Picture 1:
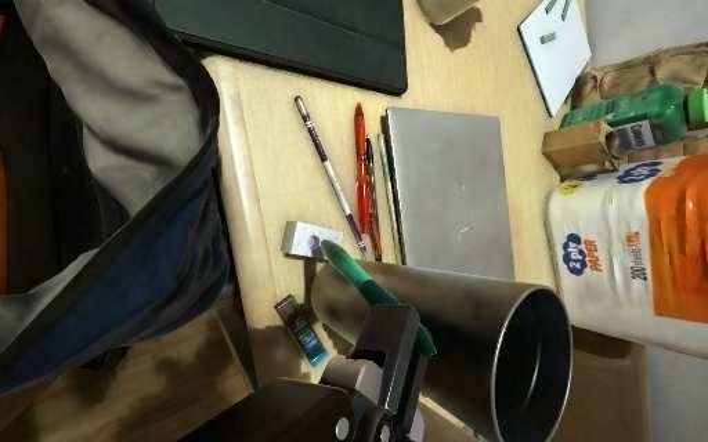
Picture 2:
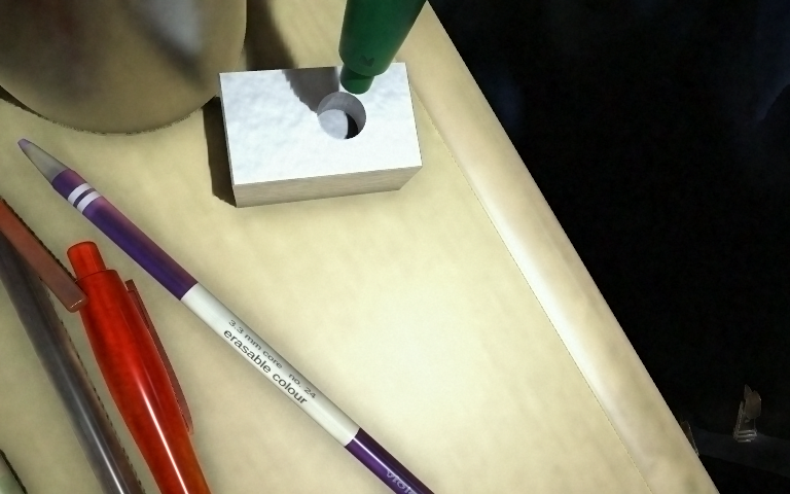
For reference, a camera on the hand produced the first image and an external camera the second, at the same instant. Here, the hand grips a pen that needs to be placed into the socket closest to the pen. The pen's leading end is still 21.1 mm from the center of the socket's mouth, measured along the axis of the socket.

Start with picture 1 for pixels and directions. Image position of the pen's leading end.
(324, 243)

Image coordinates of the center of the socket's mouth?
(313, 242)

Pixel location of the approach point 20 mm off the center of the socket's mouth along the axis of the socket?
(323, 243)

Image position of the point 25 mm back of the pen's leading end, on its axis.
(333, 252)

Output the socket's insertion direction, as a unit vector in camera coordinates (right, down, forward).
[-0.54, 0.02, 0.84]

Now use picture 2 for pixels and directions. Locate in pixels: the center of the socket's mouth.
(341, 115)

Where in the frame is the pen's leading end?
(354, 83)

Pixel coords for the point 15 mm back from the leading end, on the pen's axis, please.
(371, 35)

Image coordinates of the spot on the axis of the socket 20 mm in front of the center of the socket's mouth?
(353, 84)

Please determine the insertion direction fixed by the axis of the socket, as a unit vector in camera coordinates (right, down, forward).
[-0.22, 0.12, 0.97]

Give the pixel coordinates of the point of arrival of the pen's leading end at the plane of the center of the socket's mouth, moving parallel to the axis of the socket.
(341, 116)

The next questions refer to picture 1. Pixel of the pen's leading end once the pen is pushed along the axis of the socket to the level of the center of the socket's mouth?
(313, 241)

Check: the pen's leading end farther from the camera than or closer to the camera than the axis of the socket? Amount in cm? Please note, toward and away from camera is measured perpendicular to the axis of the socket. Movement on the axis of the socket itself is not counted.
0.0 cm

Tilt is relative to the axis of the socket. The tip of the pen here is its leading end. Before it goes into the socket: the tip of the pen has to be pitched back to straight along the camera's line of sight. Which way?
Toward the lens
